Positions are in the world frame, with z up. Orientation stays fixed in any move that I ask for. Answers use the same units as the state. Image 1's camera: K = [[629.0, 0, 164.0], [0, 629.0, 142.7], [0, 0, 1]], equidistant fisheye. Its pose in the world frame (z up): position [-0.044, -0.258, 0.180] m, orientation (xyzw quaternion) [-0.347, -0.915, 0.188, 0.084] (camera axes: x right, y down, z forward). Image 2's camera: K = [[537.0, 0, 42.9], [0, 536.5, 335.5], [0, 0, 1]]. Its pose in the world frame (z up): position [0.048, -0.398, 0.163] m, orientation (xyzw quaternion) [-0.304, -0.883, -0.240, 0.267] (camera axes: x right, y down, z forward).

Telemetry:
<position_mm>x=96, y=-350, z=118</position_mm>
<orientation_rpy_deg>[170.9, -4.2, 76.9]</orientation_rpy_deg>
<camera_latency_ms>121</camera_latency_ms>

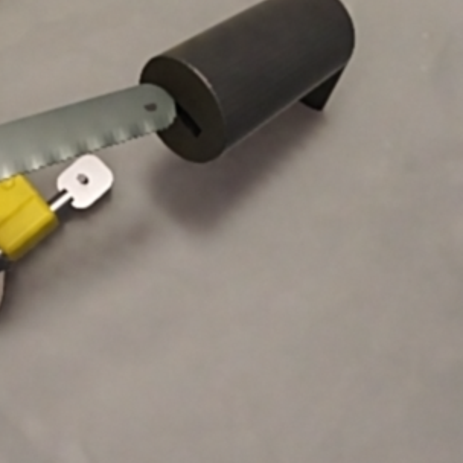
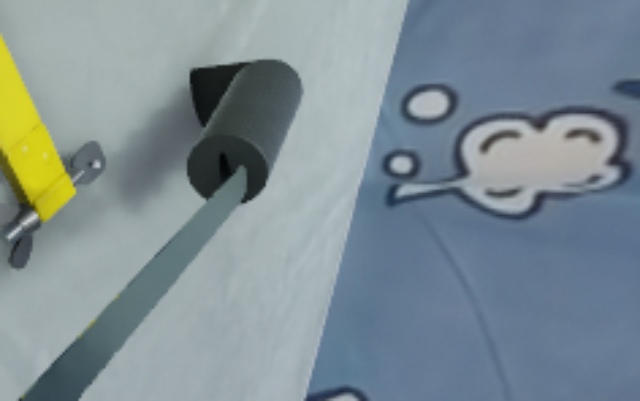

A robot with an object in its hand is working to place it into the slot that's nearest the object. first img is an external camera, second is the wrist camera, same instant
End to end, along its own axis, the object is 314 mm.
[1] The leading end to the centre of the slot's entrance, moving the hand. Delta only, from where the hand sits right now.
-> x=-3, y=0, z=-9
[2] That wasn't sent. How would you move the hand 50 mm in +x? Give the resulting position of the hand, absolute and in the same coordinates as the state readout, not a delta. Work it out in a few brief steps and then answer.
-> Now at x=96, y=-350, z=118
Move by x=50, y=0, z=0
x: 96 + 50 = 146
y: -350 + 0 = -350
z: 118 + 0 = 118
Final answer: x=146, y=-350, z=118
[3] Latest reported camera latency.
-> 121 ms
